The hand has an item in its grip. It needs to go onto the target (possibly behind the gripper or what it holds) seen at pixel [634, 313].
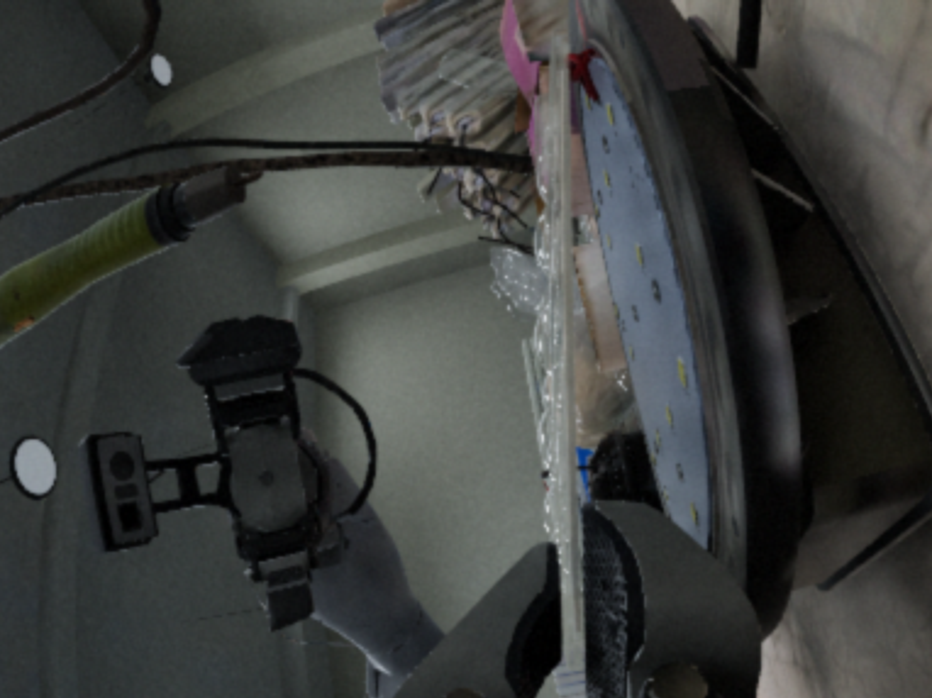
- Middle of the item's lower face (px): (574, 350)
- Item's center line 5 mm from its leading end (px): (558, 350)
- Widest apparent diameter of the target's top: 515 px
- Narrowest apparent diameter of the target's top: 63 px
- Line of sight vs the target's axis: 84 degrees
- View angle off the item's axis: 90 degrees
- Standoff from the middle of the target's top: 20 mm
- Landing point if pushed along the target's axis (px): (635, 336)
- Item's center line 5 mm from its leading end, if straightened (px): (559, 353)
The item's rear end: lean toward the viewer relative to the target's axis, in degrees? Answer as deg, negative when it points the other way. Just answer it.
0
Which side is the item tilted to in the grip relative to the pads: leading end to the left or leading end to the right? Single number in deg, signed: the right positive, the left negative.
89
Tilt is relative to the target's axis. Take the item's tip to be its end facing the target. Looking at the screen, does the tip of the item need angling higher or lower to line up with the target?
Higher
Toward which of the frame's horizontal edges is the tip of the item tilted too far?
Toward the bottom edge
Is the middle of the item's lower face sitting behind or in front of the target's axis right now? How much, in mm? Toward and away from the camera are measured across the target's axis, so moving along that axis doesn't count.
Can't tell exactly from this view: probably between 4 mm behind and 33 mm behind. I'd look again from closer, or from another side.
